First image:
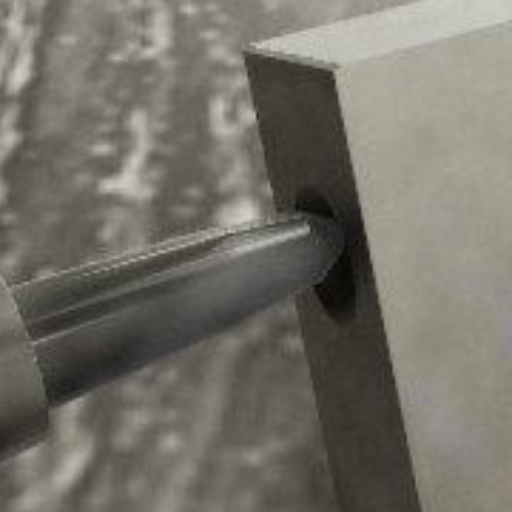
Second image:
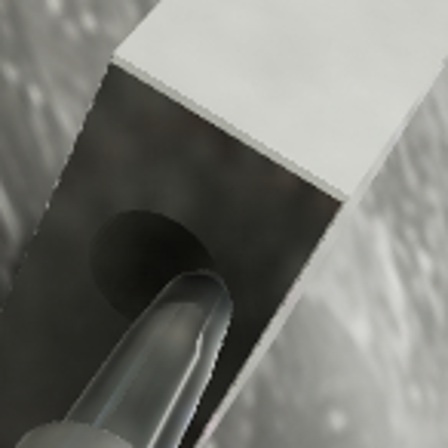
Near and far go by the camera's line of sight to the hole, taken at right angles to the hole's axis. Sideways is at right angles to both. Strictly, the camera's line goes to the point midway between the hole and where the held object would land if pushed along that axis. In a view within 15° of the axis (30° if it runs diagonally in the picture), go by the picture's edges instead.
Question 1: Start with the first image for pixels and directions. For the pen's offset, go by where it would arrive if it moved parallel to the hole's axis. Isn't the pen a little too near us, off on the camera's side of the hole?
Yes

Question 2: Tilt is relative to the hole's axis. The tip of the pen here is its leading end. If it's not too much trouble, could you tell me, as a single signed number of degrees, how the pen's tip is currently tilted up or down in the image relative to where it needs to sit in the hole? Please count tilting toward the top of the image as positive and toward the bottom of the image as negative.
+3°

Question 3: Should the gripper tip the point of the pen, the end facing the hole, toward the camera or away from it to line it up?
Toward the camera

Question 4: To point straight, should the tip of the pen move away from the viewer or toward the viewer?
toward

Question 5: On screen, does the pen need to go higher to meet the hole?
No

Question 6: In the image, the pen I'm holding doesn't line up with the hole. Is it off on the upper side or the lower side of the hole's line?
upper
